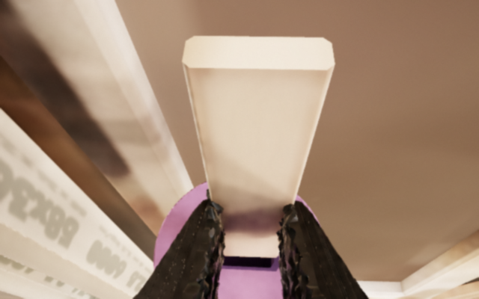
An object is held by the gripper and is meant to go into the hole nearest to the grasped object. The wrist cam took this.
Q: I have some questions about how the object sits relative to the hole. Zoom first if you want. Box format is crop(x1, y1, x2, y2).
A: crop(130, 99, 330, 299)
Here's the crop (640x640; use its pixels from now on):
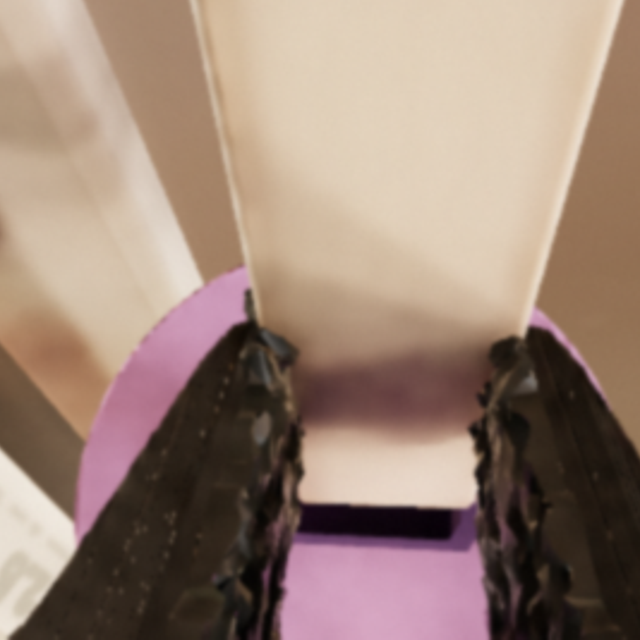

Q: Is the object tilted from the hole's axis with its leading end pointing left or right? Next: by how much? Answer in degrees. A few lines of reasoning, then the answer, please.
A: Leading end at [385, 476]
50 mm back along its center line: [394, 237]
If it were straight, that would be at [381, 237]
The difference has a component of 12.9 px right
At about 16.28 px/mm, that's 12.9 / 16.28 = 0.8 mm
Its rear end leans asin(0.8 / 50) = 1° that way, so its leading end points left
Answer: left, 1°

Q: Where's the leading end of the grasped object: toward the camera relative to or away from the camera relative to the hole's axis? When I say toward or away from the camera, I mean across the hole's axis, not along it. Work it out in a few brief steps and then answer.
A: Leading end at [385, 476], hole at [351, 482]
Gap along the axis ≈ 11.2 mm
Pushed straight in, it lands at [385, 507]
Its miss has a component of 27.2 px toward the camera
Scale that way ≈ 9.2 px/mm
Offset = 27.2 / 9.2 = 3.0 mm
Answer: toward

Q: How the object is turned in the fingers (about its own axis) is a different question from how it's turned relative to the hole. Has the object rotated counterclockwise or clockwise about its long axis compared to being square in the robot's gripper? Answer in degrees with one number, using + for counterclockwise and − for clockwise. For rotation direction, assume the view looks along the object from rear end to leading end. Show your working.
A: Across its leading end, its midline runs from [294, 473] to [476, 480]
Square in the fingers, that would run from [294, 474] to [476, 479]
So it's rolled about 1° clockwise
Answer: -1
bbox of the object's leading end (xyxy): [293, 446, 476, 507]
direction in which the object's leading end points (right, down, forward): [0.02, 0.54, 0.84]
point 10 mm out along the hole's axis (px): [348, 453]
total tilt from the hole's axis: 1°
